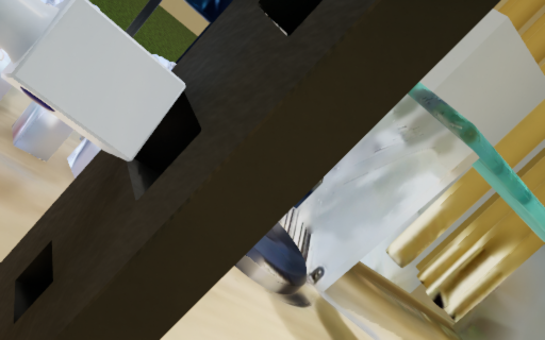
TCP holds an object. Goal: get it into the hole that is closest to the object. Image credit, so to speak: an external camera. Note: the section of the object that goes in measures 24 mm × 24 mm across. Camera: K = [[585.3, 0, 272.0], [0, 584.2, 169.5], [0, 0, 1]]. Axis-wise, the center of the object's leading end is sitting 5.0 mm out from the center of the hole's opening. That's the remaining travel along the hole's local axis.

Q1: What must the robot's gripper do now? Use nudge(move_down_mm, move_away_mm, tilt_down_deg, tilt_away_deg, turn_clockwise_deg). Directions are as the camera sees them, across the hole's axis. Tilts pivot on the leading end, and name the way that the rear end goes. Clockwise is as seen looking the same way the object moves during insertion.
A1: nudge(2.4, -4.3, 4, -6, 24)

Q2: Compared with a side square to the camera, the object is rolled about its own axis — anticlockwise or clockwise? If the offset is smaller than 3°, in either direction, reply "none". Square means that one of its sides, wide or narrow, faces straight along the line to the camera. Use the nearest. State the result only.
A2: Anticlockwise

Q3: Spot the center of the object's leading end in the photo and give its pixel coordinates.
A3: (144, 120)

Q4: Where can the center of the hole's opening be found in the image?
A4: (160, 141)

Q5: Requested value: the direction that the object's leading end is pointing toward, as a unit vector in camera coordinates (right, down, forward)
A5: [0.67, 0.56, 0.48]

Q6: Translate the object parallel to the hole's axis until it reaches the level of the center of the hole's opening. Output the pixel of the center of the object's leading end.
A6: (159, 130)

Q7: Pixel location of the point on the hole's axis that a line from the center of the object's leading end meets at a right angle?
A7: (145, 131)
